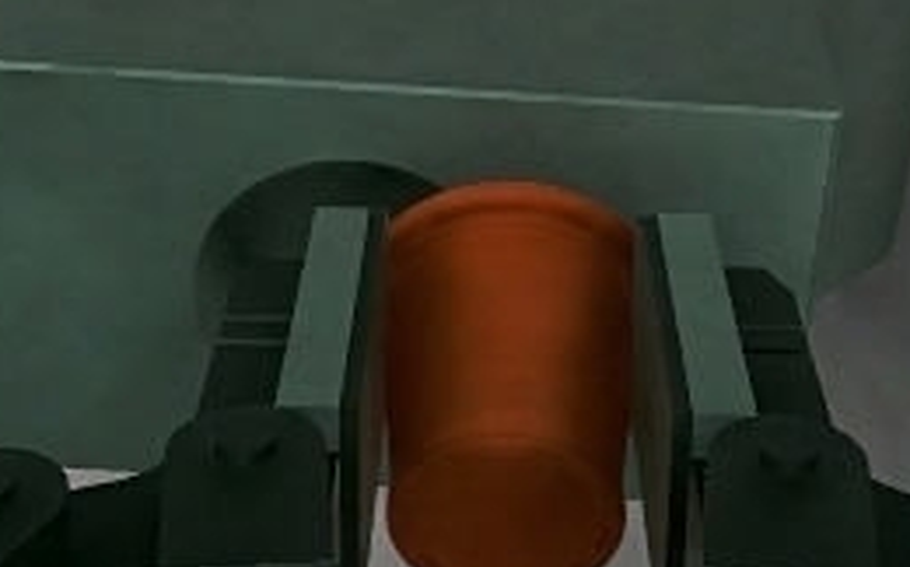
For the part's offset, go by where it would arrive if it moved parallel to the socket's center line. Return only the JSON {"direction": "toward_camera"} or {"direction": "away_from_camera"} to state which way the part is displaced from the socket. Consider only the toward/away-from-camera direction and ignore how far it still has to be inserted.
{"direction": "toward_camera"}

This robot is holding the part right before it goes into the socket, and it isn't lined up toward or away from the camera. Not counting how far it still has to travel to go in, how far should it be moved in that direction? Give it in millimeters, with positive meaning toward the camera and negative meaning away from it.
-6.2 mm

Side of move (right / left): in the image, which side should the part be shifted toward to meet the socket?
Left

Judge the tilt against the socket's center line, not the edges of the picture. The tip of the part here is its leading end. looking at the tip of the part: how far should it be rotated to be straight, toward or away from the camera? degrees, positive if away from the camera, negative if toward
+9°

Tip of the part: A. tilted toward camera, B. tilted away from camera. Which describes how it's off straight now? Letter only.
A

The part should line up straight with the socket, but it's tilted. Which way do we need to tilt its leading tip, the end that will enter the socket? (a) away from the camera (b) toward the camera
a
